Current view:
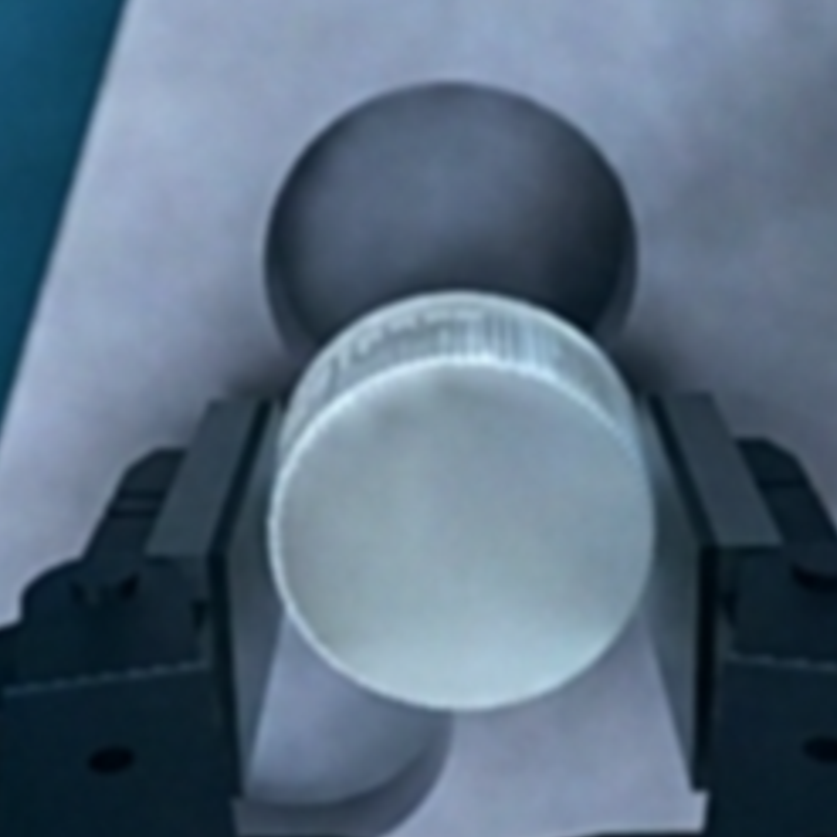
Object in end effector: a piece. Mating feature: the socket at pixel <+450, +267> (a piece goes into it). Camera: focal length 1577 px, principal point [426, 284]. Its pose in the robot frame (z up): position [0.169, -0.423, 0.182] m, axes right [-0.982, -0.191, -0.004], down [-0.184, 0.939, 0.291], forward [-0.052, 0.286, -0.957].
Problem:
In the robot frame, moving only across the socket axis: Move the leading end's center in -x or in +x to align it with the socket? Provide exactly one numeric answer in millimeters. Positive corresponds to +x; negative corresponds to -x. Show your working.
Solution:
Move right ≈ -0.2 mm, along [-0.97, -0.23, 0.00]
Move away from the camera ≈ -19.5 mm, along [-0.23, 0.97, 0.00]
x: -0.2 × -0.97 + -19.5 × -0.23 = 4.7 mm
Answer: 4.7

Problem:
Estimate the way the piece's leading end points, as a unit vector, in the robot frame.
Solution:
[-0.02, 0.01, -1.00]

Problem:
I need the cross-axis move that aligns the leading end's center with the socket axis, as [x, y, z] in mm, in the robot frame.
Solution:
[4.8, -18.9, 0.0]

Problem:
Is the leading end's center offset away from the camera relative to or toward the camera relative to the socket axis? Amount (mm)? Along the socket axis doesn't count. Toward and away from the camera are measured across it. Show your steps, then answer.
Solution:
Leading end at [460, 466], socket at [450, 267]
Gap along the axis ≈ 4.9 mm
Pushed straight in, it lands at [460, 447]
Its miss has a component of 180.2 px away from the camera
Scale that way ≈ 9.24 px/mm
Offset = 180.2 / 9.24 = 19.5 mm
Answer: 19.5 mm away

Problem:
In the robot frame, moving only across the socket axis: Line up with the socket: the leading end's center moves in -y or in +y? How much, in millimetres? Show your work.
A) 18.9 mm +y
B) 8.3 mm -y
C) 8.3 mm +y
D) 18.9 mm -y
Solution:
Move right ≈ -0.2 mm, along [-0.97, -0.23, 0.00]
Move away from the camera ≈ -19.5 mm, along [-0.23, 0.97, 0.00]
y: -0.2 × -0.23 + -19.5 × 0.97 = -18.9 mm
Answer: D

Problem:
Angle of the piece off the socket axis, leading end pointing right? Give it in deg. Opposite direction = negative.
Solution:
1

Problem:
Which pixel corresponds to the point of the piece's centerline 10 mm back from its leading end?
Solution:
[461, 507]

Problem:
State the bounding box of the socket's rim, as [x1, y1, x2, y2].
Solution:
[263, 82, 636, 440]

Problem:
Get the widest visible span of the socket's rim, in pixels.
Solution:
375

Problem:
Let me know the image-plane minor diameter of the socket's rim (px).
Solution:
357

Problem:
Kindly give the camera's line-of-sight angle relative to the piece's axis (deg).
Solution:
23

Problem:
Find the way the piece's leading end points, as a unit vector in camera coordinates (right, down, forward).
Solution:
[0.02, -0.28, 0.96]

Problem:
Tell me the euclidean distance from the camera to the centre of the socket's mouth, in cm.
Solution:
15.8 cm

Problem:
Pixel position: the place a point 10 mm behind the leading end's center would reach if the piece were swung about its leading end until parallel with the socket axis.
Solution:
[462, 508]
